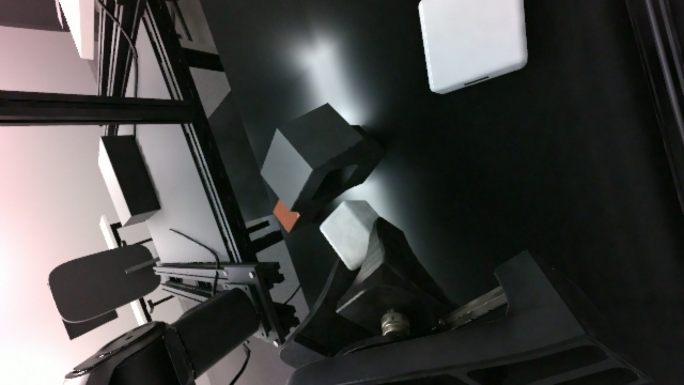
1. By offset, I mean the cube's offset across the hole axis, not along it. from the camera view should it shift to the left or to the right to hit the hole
to the right
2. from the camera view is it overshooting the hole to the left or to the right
to the left
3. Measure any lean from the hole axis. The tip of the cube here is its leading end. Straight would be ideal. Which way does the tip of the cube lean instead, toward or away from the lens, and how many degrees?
Away from the lens, 4°
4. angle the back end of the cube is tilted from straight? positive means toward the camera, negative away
+4°
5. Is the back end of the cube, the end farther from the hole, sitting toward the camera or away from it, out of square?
Toward the camera
